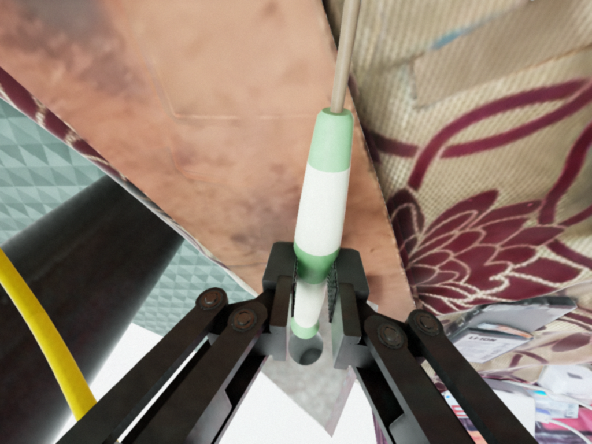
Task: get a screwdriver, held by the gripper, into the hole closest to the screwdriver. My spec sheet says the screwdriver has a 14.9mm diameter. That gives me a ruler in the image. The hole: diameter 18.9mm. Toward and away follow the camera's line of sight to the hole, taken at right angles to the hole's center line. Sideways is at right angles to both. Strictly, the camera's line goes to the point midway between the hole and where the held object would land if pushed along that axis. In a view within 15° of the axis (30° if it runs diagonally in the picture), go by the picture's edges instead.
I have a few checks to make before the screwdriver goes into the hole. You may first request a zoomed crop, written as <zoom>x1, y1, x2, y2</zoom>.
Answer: <zoom>240, 220, 390, 370</zoom>
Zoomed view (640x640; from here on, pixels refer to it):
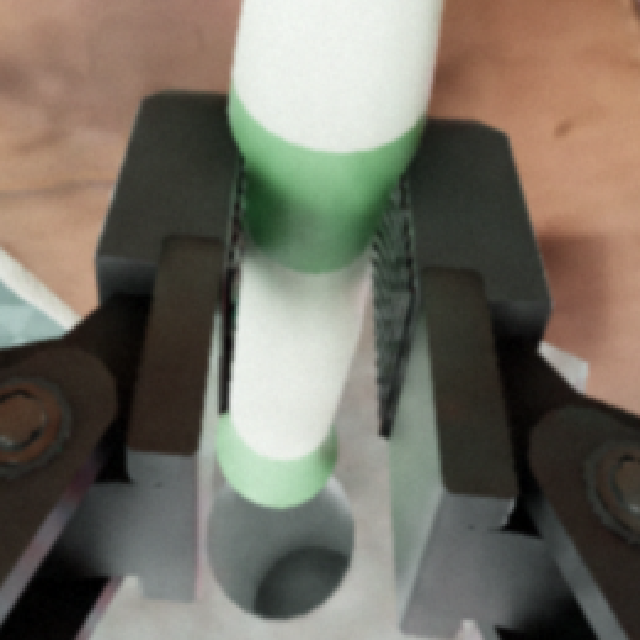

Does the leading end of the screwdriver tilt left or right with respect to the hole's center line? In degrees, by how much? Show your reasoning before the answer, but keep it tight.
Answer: Leading end at (275, 447)
50 mm back along its center line: (309, 216)
If it were straight, that would be at (184, 200)
The difference has a component of 107.5 px right
At about 11.53 px/mm, that's 107.5 / 11.53 = 9.3 mm
Its back end leans asin(9.3 / 50) = 11° that way, so its leading end points left
Answer: left, 11°

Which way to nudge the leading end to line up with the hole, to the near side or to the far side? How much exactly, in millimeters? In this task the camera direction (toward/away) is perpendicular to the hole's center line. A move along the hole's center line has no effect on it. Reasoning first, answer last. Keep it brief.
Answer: Leading end at (275, 447), hole at (279, 531)
Gap along the axis ≈ 10.2 mm
Pushed straight in, it lands at (288, 480)
Its miss has a component of 42.0 px to the far side
Scale that way ≈ 8.19 px/mm
Offset = 42.0 / 8.19 = 5.1 mm
Answer: near side, 5.1 mm

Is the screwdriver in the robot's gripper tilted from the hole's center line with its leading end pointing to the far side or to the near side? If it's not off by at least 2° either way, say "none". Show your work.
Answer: Leading end at (275, 447)
50 mm back along its center line: (309, 216)
If it were straight, that would be at (184, 200)
The difference has a component of 55.6 px to the near side
At about 9.35 px/mm, that's 55.6 / 9.35 = 5.9 mm
Its back end leans asin(5.9 / 50) = 7° that way, so its leading end points to the far side
Answer: far side
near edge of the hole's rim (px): (310, 612)
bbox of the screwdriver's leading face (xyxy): [216, 388, 334, 512]
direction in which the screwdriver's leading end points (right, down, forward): [-0.03, 0.73, 0.69]
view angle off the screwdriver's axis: 21°
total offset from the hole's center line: 6.1 mm
